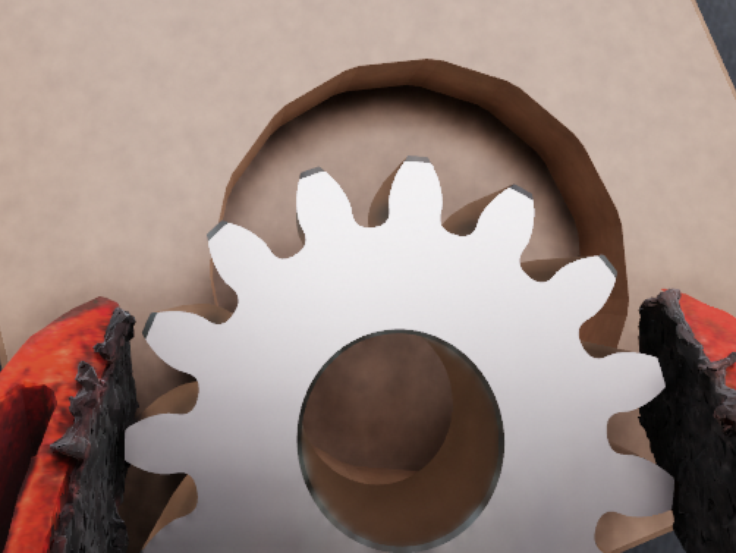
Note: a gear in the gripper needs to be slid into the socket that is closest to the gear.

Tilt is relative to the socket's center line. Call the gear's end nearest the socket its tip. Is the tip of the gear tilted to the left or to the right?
The tip is tilted to the right.

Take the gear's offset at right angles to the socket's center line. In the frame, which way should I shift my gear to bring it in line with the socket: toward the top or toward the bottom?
top

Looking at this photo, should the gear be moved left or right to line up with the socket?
It should be moved right.
